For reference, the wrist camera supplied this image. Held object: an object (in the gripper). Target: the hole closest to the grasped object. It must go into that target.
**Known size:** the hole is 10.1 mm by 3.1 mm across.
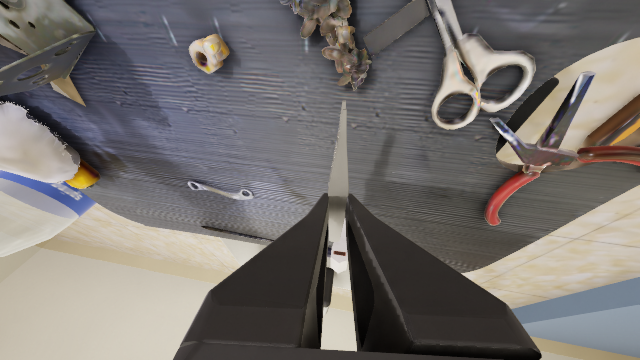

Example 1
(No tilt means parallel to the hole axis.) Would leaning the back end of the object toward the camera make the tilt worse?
Yes

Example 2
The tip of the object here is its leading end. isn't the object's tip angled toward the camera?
no

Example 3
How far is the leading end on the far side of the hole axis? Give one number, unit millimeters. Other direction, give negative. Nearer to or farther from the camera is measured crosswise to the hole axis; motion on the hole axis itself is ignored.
-3.0

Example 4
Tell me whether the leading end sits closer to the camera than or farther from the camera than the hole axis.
Closer

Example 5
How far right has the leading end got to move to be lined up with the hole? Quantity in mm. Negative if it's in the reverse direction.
5.1

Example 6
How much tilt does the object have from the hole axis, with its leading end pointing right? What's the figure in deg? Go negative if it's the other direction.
-1

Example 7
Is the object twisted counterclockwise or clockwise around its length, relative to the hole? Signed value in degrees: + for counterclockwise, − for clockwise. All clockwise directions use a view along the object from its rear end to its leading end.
7
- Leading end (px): (334, 240)
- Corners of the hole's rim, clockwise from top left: (334, 250), (345, 252), (345, 255), (334, 254)
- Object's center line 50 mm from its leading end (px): (336, 208)
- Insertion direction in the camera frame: [0.04, 0.69, 0.72]
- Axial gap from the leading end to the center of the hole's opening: 29.9 mm
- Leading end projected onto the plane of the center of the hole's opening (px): (333, 255)
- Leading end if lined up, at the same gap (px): (341, 237)
